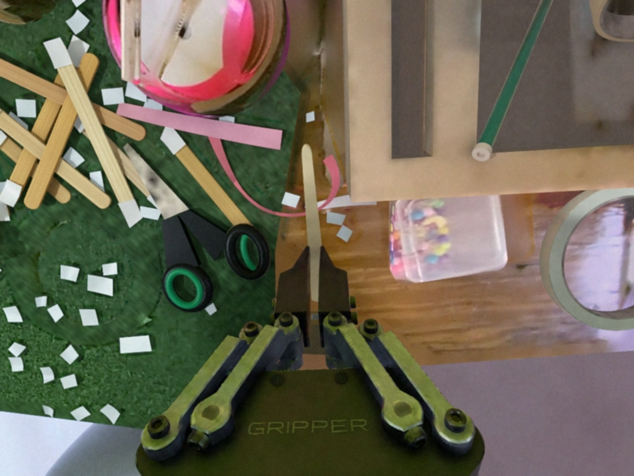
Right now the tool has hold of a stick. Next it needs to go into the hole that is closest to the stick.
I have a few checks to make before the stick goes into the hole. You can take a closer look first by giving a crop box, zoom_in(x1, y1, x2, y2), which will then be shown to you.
zoom_in(270, 240, 370, 340)
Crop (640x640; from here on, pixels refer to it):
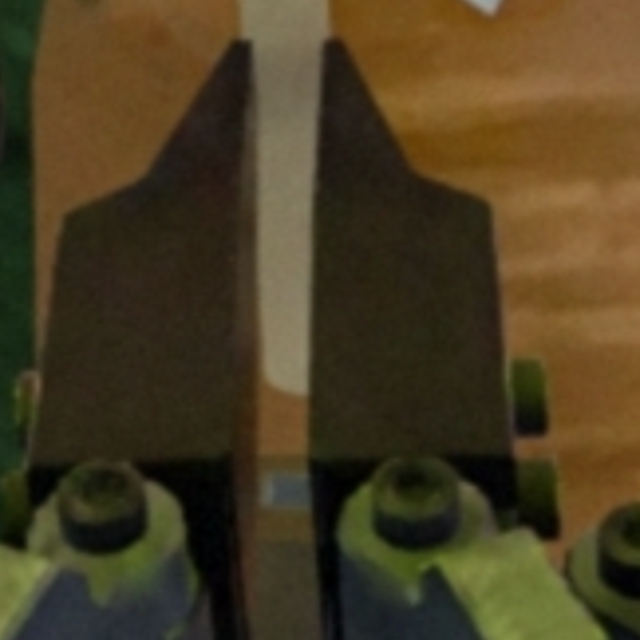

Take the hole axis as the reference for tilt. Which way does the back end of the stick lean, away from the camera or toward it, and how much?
Toward the camera, 5 degrees.

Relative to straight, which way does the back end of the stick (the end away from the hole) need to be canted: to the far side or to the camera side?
Far side
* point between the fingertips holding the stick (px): [288, 42]
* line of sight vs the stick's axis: 35°

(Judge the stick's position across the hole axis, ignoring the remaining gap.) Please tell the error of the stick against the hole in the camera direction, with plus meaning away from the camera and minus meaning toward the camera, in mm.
+1.9 mm

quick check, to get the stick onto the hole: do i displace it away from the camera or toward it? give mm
toward the camera, 1.9 mm
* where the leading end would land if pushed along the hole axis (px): [324, 477]

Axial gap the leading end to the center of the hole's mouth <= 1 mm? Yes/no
no
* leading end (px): [316, 388]

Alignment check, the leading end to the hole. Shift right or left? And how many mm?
0.0 mm
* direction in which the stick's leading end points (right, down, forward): [0.05, 0.70, 0.72]
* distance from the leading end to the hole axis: 1.9 mm
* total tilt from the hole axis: 5°
